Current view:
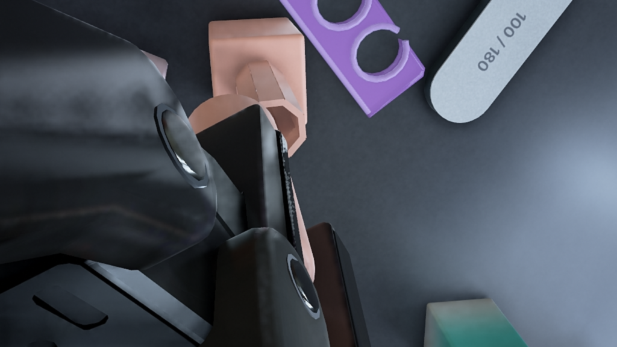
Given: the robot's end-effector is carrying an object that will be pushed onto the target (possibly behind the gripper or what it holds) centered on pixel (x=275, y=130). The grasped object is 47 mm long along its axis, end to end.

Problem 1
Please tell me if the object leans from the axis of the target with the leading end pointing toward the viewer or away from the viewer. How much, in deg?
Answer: 6.0° toward
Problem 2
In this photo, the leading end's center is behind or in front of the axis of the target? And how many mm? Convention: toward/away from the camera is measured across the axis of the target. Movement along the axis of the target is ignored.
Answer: 3.7 mm in front
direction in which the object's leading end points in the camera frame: [-0.16, -0.43, 0.89]
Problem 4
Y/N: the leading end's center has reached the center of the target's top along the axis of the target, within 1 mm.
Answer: no
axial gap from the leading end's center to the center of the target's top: 11.3 mm
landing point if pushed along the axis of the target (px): [229, 122]
